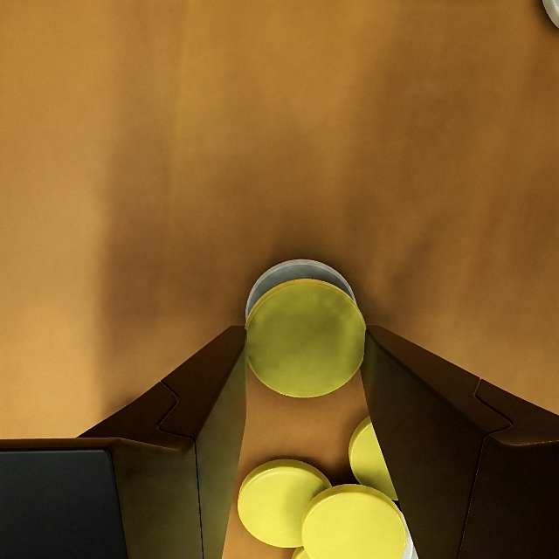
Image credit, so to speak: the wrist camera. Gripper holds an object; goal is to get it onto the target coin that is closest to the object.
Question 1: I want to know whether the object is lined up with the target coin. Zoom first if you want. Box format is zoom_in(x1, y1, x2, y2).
zoom_in(210, 190, 400, 380)
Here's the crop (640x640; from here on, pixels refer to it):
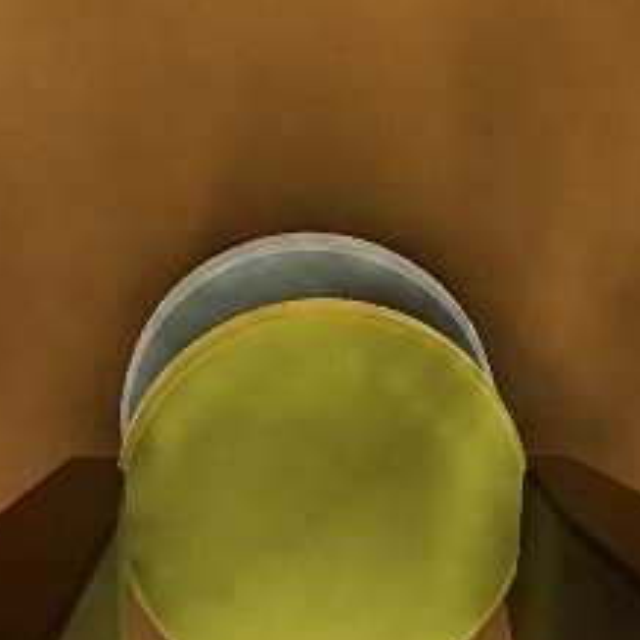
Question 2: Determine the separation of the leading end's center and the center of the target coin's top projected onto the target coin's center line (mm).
9 mm
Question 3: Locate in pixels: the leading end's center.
[319, 493]
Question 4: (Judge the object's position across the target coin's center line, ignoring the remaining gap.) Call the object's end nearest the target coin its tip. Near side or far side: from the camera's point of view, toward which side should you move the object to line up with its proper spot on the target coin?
Near side
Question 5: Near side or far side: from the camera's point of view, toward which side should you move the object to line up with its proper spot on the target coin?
Near side
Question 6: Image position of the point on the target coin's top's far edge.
[312, 601]
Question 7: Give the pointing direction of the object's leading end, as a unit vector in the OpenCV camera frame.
[-0.02, -0.26, 0.96]
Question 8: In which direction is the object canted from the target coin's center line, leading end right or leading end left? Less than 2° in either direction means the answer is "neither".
left
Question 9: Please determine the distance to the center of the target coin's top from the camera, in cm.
11.5 cm
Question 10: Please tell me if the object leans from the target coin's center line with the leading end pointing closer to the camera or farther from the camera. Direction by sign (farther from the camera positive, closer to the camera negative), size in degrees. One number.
+0.2
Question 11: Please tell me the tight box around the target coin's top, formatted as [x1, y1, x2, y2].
[118, 242, 500, 600]
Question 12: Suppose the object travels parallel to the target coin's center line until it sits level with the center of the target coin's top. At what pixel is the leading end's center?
[317, 448]
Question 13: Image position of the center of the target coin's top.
[308, 427]
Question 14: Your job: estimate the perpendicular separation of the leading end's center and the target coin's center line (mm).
2 mm
